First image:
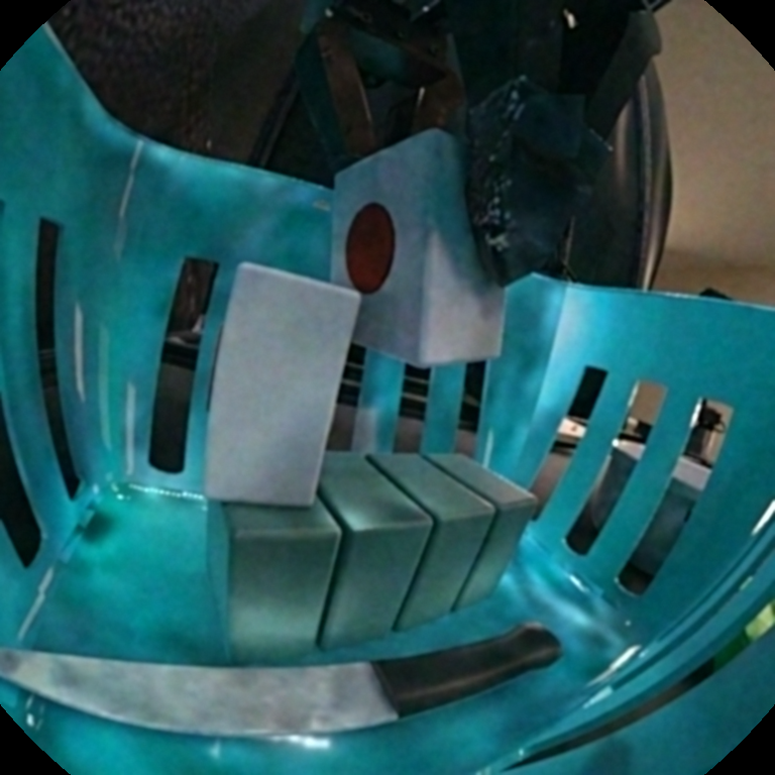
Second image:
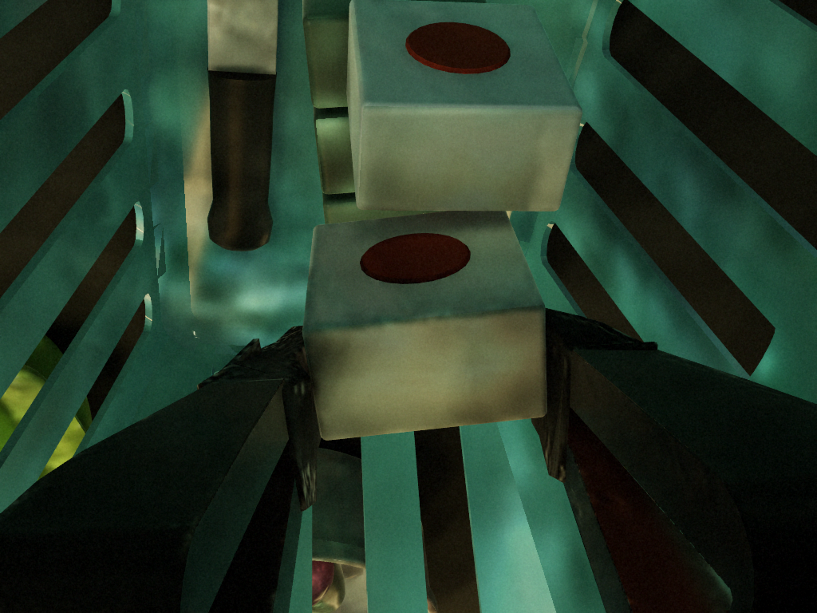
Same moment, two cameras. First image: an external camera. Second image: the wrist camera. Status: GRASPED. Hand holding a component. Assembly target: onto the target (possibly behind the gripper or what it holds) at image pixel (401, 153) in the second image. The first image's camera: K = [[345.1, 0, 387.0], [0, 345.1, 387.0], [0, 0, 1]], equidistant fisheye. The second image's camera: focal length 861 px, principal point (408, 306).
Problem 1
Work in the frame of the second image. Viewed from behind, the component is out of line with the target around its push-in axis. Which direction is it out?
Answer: Counterclockwise
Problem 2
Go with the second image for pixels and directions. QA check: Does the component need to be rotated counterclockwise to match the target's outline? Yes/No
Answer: No
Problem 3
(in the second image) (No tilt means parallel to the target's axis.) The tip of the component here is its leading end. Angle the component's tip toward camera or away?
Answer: toward
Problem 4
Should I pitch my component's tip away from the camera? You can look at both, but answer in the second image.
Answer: No.
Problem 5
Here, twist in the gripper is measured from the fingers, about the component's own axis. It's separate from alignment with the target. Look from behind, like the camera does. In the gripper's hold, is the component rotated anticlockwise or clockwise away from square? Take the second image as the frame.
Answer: It's rotated anticlockwise by 2 degrees.
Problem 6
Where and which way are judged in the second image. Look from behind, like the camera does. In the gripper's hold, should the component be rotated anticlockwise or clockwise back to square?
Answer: It should be rotated clockwise by 2 degrees.
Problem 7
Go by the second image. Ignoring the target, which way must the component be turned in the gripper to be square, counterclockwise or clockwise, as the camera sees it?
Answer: It must be turned clockwise in the gripper.
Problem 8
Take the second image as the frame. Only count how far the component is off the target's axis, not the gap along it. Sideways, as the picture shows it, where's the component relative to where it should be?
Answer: Too far left
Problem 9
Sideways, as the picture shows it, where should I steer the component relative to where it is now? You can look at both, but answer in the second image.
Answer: Further right
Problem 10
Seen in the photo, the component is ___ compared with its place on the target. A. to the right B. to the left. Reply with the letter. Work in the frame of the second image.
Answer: B
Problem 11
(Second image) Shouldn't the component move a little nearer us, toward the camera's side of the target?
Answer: Yes
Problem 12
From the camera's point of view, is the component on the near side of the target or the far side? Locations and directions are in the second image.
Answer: The far side.
